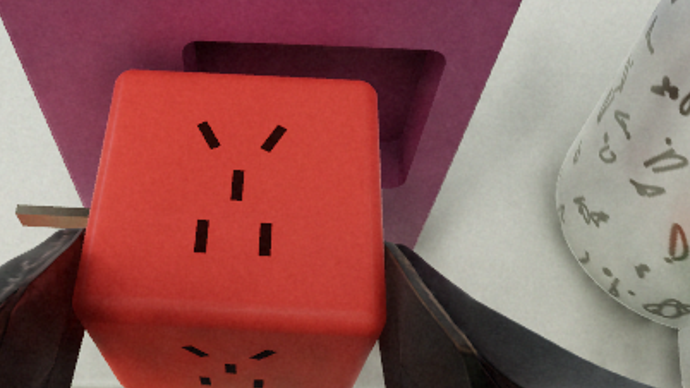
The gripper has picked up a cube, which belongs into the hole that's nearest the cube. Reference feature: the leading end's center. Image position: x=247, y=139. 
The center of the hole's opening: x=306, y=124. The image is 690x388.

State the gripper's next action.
Shift the cube 16 mm to the right and 2 mm toward the viewer. Then push it straight in.
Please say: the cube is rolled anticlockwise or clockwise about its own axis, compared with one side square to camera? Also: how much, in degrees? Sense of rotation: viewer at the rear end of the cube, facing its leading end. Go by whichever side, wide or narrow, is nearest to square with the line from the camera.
Anticlockwise, 2°
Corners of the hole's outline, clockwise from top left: x=180, y=39, x=450, y=50, x=403, y=188, x=199, y=179
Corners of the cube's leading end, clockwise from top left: x=121, y=63, x=373, y=76, x=343, y=197, x=151, y=187
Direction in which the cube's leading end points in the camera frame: [0.05, -0.86, 0.50]
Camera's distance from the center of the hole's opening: 18.6 cm
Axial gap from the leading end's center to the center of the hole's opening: 4 mm
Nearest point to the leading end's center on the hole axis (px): x=306, y=137
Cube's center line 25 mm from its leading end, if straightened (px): x=241, y=222
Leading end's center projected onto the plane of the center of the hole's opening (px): x=248, y=126
